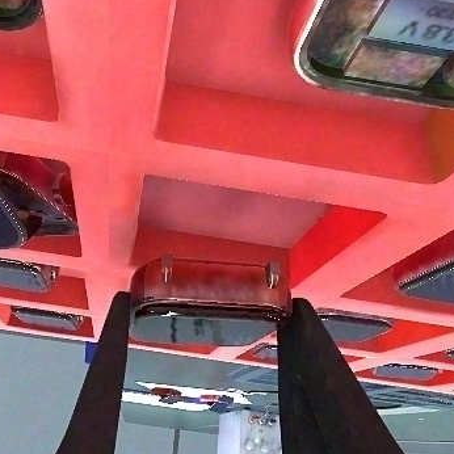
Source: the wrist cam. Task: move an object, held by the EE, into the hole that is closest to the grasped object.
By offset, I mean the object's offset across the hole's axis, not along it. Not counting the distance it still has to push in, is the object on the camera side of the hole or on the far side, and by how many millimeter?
On the camera side, 5.2 mm.

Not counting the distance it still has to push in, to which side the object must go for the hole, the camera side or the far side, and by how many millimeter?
To the far side, 5.2 mm.

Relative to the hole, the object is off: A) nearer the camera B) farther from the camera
A

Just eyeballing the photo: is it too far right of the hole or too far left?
It's too far left.

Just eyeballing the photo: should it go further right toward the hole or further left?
It should go further right.

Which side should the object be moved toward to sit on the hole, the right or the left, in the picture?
right

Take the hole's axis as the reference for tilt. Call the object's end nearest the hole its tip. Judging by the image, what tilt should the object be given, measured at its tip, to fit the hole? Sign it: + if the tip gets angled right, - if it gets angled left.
5°

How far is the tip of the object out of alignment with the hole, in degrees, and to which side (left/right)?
5 degrees, left
